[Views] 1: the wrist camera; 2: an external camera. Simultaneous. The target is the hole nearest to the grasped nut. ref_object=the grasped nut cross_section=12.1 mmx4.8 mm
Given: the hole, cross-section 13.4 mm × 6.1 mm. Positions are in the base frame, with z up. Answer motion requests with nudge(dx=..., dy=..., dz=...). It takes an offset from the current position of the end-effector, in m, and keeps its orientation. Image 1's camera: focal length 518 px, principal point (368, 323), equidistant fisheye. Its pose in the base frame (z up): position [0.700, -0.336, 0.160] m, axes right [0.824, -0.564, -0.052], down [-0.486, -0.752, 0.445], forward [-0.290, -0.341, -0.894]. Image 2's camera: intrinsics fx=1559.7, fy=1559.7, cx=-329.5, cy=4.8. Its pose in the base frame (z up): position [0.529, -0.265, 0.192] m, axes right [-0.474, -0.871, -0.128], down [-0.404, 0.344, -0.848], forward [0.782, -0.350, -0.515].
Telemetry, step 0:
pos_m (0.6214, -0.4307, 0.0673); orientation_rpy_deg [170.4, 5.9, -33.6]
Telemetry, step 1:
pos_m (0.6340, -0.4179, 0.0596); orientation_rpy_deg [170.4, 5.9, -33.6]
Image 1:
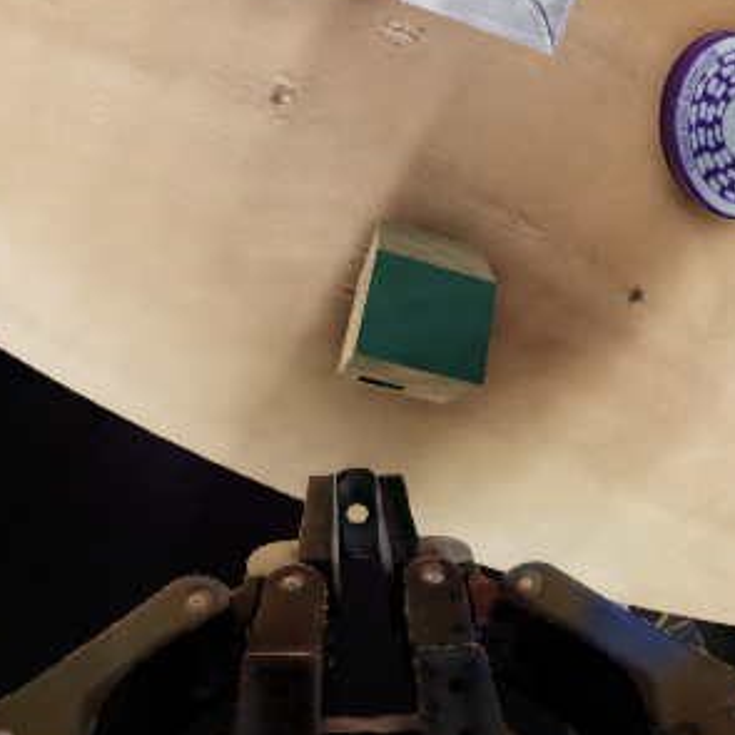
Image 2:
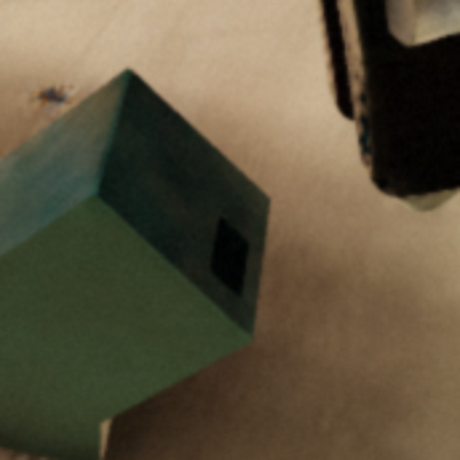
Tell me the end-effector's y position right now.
-0.4179 m

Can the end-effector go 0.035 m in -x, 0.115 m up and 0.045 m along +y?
nudge(dx=-0.0350, dy=0.0450, dz=0.1150)
